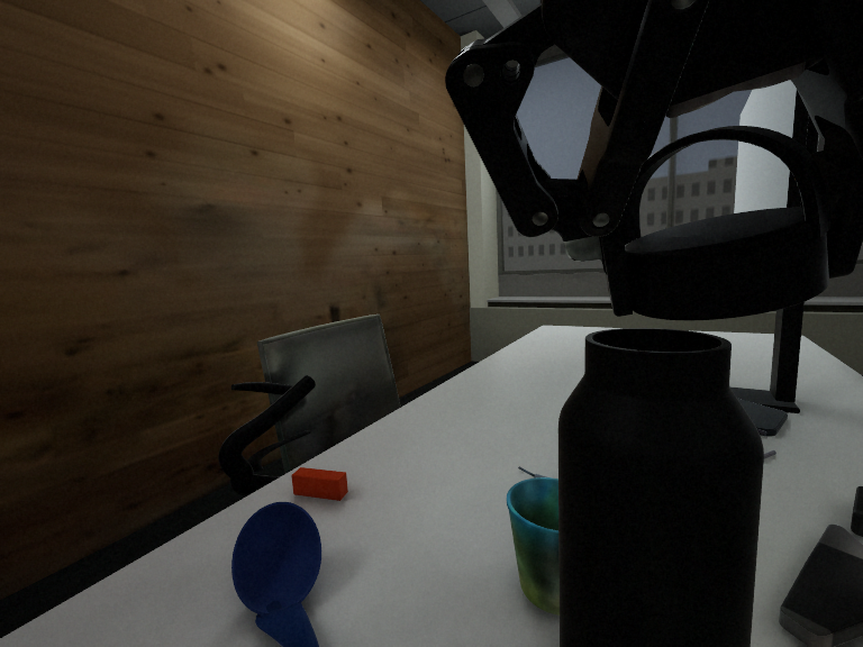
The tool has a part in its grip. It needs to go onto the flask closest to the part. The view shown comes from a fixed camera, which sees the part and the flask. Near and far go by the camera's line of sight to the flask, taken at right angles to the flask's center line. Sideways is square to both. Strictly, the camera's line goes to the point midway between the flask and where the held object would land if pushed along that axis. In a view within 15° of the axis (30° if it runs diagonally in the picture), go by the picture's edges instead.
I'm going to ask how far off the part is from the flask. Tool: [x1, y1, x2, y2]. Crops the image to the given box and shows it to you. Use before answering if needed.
[433, 40, 863, 470]
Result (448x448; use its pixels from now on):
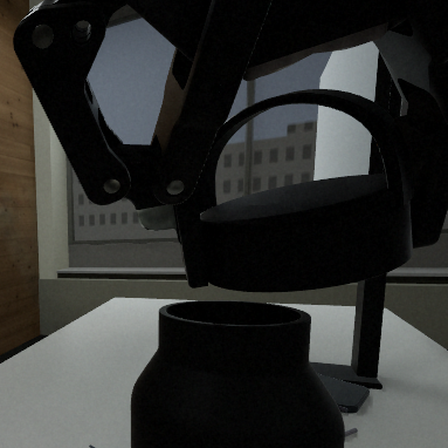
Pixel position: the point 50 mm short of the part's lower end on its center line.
[278, 120]
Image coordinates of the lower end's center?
[295, 263]
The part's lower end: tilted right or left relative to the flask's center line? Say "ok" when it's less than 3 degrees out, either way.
Right
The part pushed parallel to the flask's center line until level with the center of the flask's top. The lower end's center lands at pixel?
[292, 314]
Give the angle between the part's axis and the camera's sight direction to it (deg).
73 degrees
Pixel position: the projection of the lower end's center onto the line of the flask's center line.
[230, 263]
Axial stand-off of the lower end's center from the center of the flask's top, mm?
19.0 mm
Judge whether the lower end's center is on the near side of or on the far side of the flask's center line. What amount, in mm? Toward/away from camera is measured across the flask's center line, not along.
Can't tell exactly from this view: somewhere between 8.0 mm to the near side and 2.0 mm to the far side. I'd look again from closer, or from another side.
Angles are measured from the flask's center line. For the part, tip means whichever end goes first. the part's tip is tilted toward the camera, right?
no
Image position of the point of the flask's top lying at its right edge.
[312, 315]
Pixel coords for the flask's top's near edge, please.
[223, 325]
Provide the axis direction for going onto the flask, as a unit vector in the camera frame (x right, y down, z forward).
[0.05, 0.99, 0.15]
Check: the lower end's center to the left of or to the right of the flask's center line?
Right
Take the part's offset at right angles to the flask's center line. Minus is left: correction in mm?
-20.5 mm
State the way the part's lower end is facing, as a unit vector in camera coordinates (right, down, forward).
[0.28, 0.93, 0.23]
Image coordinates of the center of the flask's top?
[229, 311]
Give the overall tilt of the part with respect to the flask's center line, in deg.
14 degrees
